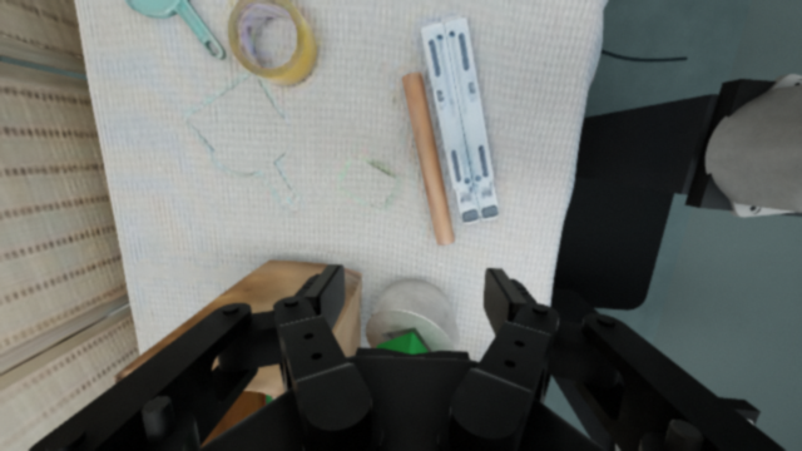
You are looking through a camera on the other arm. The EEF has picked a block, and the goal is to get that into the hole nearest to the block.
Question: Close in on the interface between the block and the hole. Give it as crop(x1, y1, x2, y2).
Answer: crop(330, 280, 460, 410)
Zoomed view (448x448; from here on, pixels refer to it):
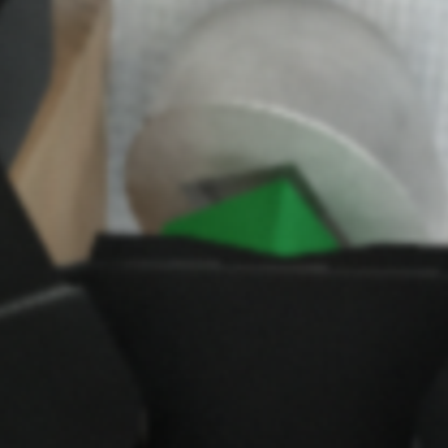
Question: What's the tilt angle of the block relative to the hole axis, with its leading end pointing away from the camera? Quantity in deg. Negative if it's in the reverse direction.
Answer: 5
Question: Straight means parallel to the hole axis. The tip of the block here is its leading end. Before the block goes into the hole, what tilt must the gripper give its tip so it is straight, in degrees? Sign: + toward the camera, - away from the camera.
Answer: +5°
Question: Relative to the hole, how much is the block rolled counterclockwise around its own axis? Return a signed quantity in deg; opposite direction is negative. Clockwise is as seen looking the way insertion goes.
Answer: 2
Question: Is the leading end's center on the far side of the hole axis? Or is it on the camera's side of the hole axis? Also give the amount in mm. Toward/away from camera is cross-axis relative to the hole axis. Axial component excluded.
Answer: Hard to tell from this view: somewhere between 13.0 mm to the camera's side and 0.0 mm. I'd look again from closer, or from another side.
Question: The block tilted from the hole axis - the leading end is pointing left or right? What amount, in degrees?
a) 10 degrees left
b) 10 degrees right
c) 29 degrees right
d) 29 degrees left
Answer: a
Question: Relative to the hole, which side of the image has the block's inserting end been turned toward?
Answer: Left
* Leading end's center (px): [263, 251]
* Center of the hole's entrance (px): [271, 227]
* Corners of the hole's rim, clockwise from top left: [176, 185], [294, 162], [369, 272], [251, 286]
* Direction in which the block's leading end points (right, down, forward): [0.16, -0.46, 0.87]
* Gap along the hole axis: 14.6 mm
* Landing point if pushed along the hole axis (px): [274, 223]
